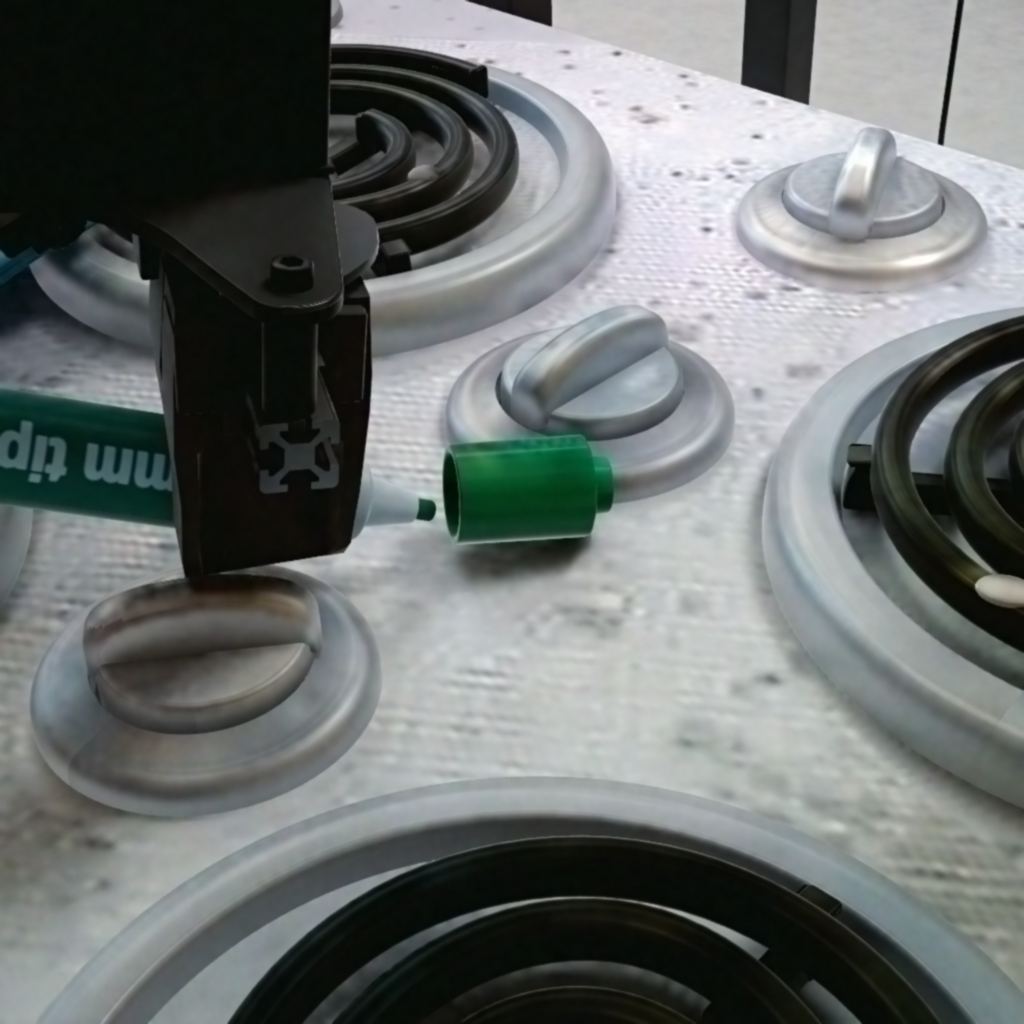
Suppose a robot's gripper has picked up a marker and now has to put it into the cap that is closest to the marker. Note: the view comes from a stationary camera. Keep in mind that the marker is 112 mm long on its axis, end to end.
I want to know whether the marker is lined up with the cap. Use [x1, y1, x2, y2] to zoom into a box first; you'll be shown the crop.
[310, 410, 490, 590]
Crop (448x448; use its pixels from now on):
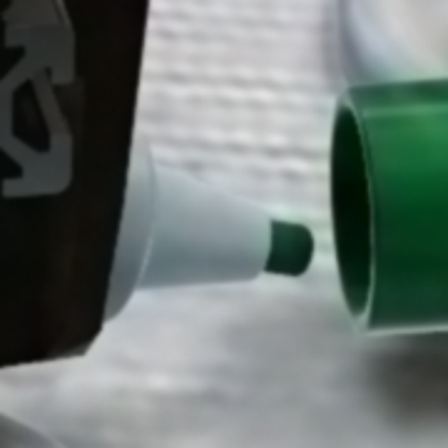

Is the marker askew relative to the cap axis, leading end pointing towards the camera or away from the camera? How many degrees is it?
Away, 13 degrees
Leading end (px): x=306, y=251
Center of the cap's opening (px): x=351, y=210
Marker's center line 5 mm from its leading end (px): x=238, y=241
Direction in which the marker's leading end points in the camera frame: [0.90, 0.14, 0.42]
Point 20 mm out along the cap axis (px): x=56, y=230
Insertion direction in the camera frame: [0.98, -0.07, 0.21]
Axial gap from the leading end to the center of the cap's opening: 3.2 mm
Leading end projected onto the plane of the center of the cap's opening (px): x=354, y=248
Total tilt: 18 degrees
